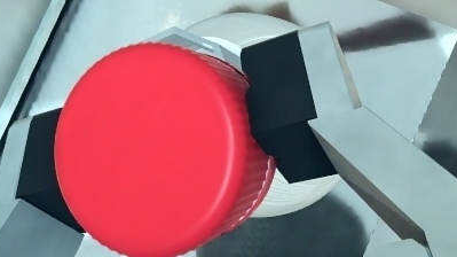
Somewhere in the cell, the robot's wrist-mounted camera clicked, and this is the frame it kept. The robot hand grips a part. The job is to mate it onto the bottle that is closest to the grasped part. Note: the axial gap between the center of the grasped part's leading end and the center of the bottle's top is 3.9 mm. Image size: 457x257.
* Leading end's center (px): [190, 142]
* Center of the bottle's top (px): [171, 92]
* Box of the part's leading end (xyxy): [112, 54, 278, 236]
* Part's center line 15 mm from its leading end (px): [157, 145]
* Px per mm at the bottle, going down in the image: 5.2
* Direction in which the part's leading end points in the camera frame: [0.34, 0.21, 0.91]
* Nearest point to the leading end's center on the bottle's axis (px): [163, 90]
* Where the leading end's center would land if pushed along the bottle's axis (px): [197, 142]
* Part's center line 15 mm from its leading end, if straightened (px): [157, 142]
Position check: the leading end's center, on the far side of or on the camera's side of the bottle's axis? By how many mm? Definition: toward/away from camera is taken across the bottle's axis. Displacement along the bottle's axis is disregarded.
7 mm to the camera's side
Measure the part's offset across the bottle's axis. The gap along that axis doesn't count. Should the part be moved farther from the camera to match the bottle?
Yes
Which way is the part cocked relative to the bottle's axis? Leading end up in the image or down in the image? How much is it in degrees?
1 degree up
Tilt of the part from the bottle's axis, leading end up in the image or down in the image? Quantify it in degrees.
1 degree up
